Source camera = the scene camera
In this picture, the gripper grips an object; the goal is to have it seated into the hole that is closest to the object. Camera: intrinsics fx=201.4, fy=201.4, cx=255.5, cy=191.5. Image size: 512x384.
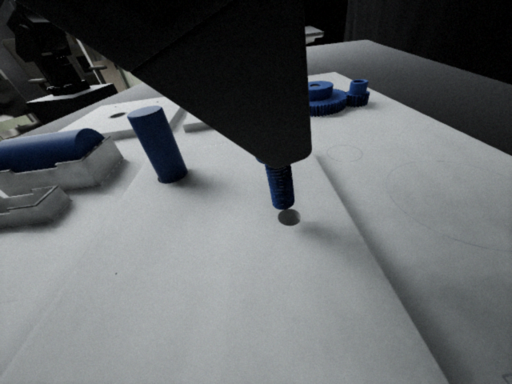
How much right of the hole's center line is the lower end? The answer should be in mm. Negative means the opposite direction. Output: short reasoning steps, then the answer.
Lower end at (283, 202), hole at (289, 216)
Gap along the axis ≈ 9.3 mm
Pushed straight in, it lands at (284, 219)
Its miss has a component of 5.4 px left
Scale that way ≈ 2.53 px/mm
Offset = 5.4 / 2.53 = 2.1 mm
Answer: -2.1

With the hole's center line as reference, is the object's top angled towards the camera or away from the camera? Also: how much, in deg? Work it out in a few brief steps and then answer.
If it were straight, the object would be seen about 47° from end-on
It's seen about 47° from end-on
Its top leans 47 - 47 = 0°
Answer: 0°

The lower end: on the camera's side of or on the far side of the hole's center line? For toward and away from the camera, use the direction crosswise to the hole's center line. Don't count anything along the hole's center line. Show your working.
Lower end at (283, 202), hole at (289, 216)
Gap along the axis ≈ 9.3 mm
Pushed straight in, it lands at (284, 219)
Its miss has a component of 2.4 px towards the camera
Scale that way ≈ 1.87 px/mm
Offset = 2.4 / 1.87 = 1.3 mm
Answer: Camera's side

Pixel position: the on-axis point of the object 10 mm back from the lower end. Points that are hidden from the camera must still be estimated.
(280, 180)

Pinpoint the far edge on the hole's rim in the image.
(289, 208)

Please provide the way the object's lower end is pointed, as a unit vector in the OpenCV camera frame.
[0.19, 0.76, 0.62]

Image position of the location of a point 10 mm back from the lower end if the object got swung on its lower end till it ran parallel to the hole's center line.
(282, 180)
